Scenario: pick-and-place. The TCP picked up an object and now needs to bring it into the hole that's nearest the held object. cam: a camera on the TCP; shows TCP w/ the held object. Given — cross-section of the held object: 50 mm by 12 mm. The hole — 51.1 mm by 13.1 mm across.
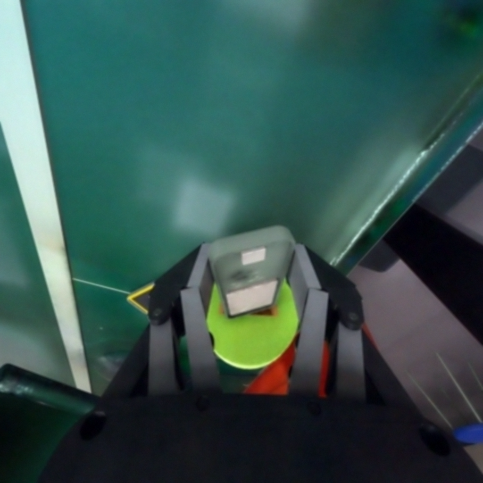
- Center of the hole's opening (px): (248, 307)
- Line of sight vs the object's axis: 18°
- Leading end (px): (249, 308)

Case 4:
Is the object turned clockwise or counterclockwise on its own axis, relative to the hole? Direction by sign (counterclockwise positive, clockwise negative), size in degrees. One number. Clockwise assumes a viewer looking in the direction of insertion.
18

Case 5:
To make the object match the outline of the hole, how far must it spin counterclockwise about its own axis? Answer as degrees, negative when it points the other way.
-18
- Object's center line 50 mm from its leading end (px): (250, 287)

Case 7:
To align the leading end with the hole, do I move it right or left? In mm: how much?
Left, 1.1 mm
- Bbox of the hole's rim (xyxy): [223, 300, 274, 315]

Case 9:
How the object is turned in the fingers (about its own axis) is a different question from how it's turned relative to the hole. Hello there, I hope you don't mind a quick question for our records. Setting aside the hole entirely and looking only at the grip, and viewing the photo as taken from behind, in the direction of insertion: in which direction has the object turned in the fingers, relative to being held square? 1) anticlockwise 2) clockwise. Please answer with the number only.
1

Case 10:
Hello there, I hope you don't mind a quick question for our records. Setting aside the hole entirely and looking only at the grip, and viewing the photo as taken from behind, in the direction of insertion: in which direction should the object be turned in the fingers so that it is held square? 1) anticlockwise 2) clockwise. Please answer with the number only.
2

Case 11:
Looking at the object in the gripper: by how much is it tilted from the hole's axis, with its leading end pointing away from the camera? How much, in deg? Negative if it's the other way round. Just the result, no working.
0
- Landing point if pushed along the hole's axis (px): (249, 309)

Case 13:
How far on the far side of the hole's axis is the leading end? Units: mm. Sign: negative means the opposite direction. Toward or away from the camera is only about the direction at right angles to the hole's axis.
-1.6

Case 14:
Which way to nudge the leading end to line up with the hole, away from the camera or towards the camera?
Away
